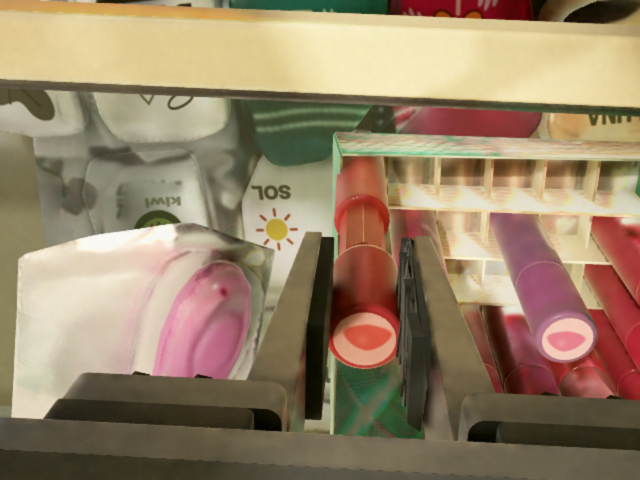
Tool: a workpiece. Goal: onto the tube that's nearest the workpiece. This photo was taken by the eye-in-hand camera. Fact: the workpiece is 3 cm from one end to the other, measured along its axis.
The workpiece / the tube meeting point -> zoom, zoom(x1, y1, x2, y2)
zoom(260, 190, 440, 370)
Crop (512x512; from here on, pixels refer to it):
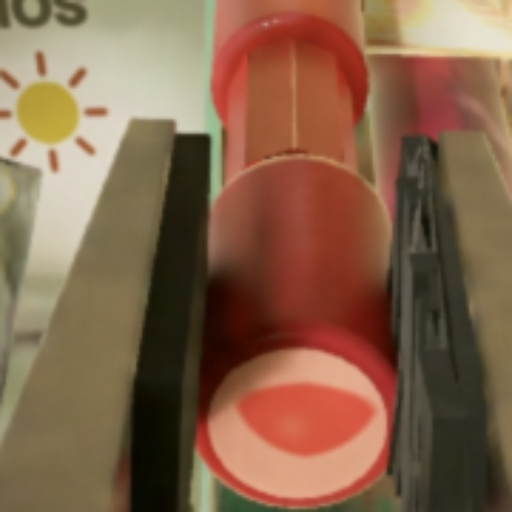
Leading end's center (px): (298,237)
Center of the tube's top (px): (292,208)
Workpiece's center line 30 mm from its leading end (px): (297,423)
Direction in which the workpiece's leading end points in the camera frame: [0.06, -0.44, 0.90]
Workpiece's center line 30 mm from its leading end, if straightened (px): (302,427)
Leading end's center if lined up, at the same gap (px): (293,258)
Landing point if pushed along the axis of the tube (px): (297,187)
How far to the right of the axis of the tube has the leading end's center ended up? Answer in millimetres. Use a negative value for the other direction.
+0.5
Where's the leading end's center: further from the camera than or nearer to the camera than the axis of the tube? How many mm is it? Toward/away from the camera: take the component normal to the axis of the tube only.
Nearer, 2.2 mm
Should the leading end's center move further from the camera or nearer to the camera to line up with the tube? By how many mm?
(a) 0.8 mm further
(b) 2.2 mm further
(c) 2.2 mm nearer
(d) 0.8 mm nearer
b
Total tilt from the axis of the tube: 1°
